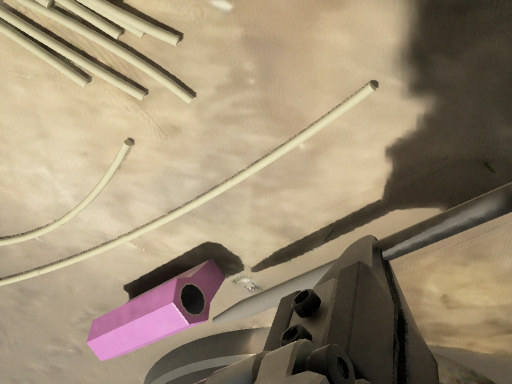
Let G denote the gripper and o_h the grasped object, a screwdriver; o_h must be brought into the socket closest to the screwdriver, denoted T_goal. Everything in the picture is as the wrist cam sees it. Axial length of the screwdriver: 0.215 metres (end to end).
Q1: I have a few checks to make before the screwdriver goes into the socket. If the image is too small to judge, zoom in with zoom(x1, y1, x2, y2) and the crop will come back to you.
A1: zoom(160, 244, 300, 384)
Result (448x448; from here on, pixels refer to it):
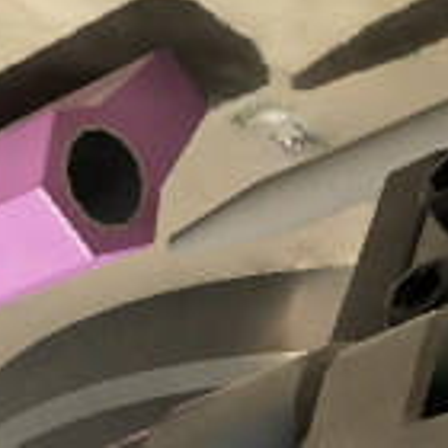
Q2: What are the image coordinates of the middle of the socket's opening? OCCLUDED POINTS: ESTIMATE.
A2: (105, 176)
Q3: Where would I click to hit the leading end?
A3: (175, 246)
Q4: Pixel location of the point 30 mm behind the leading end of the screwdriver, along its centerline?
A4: (386, 158)
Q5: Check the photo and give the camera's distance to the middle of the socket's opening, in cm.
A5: 16.3 cm
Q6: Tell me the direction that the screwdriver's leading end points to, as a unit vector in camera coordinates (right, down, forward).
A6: [-0.71, 0.43, 0.56]
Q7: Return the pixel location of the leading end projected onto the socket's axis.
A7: (111, 174)
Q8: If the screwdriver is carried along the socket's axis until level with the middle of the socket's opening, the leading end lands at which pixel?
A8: (169, 249)
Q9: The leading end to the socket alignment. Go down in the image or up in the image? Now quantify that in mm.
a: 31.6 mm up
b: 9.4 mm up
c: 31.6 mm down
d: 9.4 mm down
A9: b
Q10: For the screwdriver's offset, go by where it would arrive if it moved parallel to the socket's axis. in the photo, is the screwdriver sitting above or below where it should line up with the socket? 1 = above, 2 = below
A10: 2
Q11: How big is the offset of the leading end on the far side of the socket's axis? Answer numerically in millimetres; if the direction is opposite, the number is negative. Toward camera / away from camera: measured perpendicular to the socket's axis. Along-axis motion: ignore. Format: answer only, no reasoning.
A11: 4.9
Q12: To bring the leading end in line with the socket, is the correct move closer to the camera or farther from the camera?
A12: Closer
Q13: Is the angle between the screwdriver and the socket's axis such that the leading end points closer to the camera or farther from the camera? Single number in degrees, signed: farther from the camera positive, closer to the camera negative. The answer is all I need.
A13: 2
